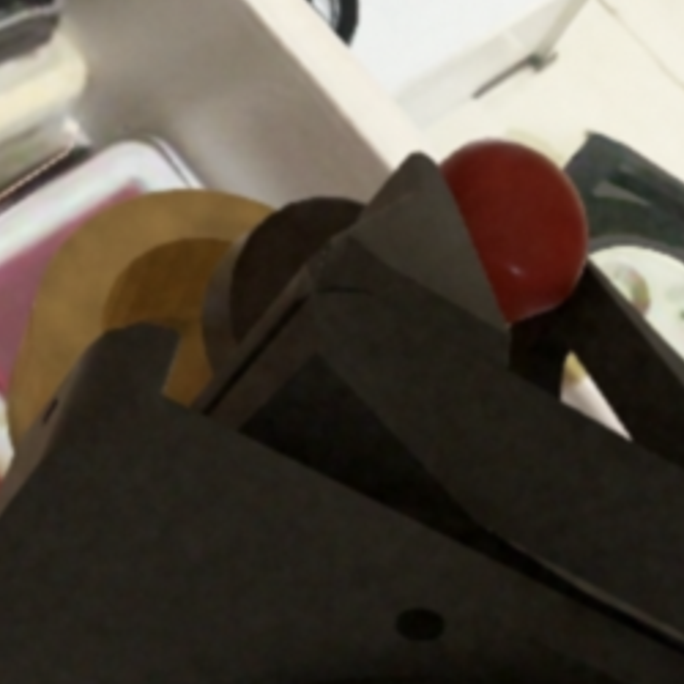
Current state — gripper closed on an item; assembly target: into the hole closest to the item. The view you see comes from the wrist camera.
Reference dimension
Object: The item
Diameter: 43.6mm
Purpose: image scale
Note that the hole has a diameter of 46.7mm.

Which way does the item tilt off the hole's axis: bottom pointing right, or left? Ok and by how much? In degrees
left, 10°
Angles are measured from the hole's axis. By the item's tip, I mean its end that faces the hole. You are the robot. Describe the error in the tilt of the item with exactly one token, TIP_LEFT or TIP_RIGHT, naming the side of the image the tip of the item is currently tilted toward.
TIP_LEFT
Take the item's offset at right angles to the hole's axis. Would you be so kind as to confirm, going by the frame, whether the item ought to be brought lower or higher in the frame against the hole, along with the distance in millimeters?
Higher, 18 mm
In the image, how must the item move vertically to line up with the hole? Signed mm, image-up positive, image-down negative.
+18 mm
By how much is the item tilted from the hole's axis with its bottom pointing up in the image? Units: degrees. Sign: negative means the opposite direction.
10
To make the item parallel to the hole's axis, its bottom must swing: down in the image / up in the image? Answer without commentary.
down
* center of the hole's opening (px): x=217, y=334
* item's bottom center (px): x=314, y=334
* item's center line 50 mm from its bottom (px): x=461, y=252
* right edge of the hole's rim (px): x=325, y=358
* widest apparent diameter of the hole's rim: 230 px
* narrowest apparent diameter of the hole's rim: 196 px
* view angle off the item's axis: 30°
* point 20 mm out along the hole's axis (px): x=243, y=289
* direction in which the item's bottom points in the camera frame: [-0.58, 0.28, 0.77]
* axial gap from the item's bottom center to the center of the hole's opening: 40 mm
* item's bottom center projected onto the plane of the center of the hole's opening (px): x=255, y=421
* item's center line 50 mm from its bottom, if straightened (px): x=415, y=187
